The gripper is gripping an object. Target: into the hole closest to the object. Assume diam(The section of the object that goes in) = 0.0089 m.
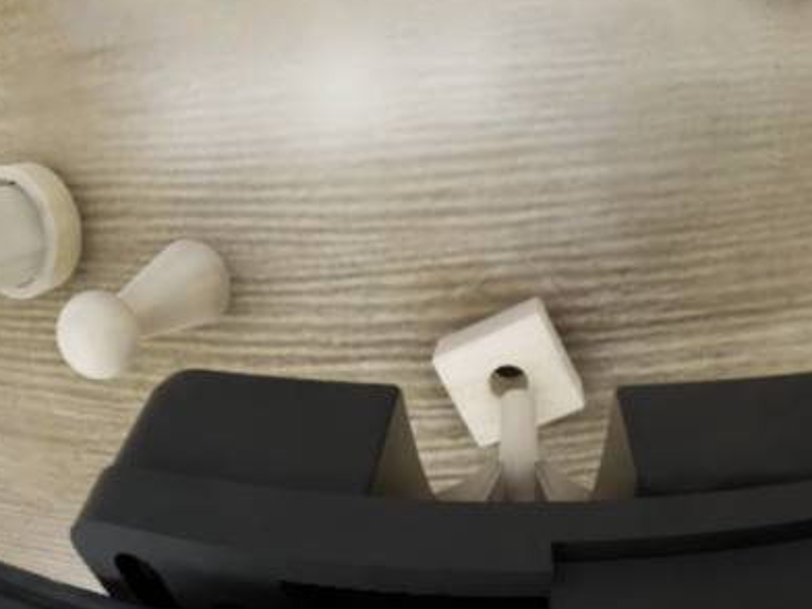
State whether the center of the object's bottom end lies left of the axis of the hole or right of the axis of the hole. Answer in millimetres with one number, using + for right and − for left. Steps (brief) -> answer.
Leading end at (518, 399), hole at (508, 383)
Gap along the axis ≈ 2.4 mm
Pushed straight in, it lands at (518, 395)
Its miss has a component of 10.2 px right
Scale that way ≈ 3.97 px/mm
Offset = 10.2 / 3.97 = 2.6 mm
So: 2.6
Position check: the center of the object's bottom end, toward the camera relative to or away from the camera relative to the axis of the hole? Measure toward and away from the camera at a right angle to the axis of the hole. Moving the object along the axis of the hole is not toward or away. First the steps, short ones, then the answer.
Leading end at (518, 399), hole at (508, 383)
Gap along the axis ≈ 2.4 mm
Pushed straight in, it lands at (518, 395)
Its miss has a component of 11.9 px away from the camera
Scale that way ≈ 3.54 px/mm
Offset = 11.9 / 3.54 = 3.4 mm
So: away
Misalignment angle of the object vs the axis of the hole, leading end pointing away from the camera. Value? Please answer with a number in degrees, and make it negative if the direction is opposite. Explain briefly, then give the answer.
Leading end at (518, 399)
30 mm back along its center line: (517, 494)
If it were straight, that would be at (517, 457)
The difference has a component of 42.3 px away from the camera
At about 3.84 px/mm, that's 42.3 / 3.84 = 11.0 mm
Its back end leans asin(11.0 / 30) = 22° that way, so its leading end points toward the camera
So: -22
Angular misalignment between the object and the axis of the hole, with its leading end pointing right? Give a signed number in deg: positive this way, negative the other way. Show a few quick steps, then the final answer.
Leading end at (518, 399)
30 mm back along its center line: (517, 494)
If it were straight, that would be at (517, 457)
The difference has a component of 1.5 px right
At about 4.68 px/mm, that's 1.5 / 4.68 = 0.3 mm
Its back end leans asin(0.3 / 30) = 1° that way, so its leading end points left
So: -1
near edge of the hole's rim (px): (509, 365)
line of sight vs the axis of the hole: 23°
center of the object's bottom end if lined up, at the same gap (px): (508, 387)
